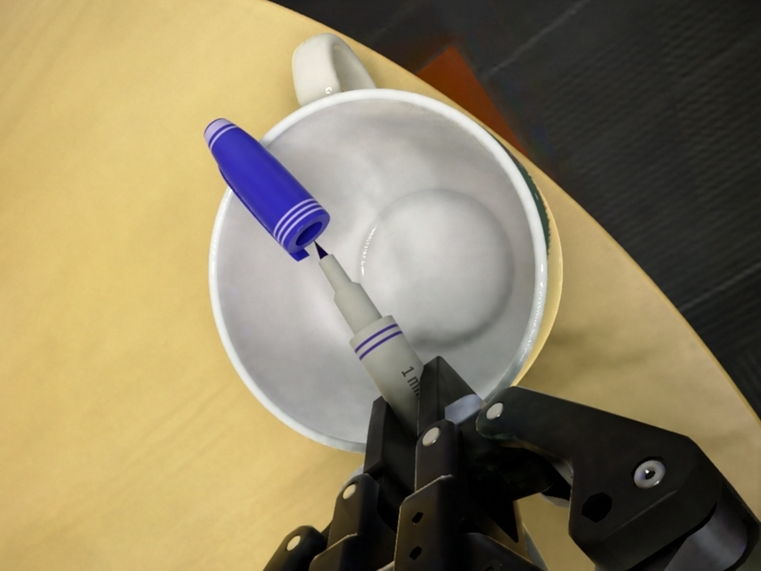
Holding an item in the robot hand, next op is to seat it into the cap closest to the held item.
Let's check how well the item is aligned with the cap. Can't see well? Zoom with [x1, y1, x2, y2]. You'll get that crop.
[270, 190, 380, 300]
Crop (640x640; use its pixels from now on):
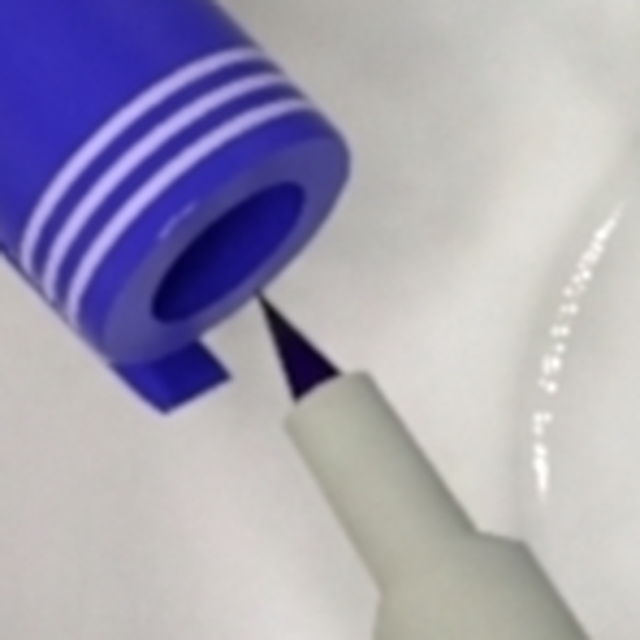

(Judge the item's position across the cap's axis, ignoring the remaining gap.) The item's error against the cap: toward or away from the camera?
Away

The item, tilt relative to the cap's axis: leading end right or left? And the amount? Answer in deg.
right, 9 deg
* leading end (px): (252, 284)
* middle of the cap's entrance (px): (228, 252)
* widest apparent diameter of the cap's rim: 200 px
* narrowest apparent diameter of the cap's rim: 67 px
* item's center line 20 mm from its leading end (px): (441, 579)
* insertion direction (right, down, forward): [-0.66, -0.72, 0.21]
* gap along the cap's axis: 1.8 mm
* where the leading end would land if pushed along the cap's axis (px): (231, 261)
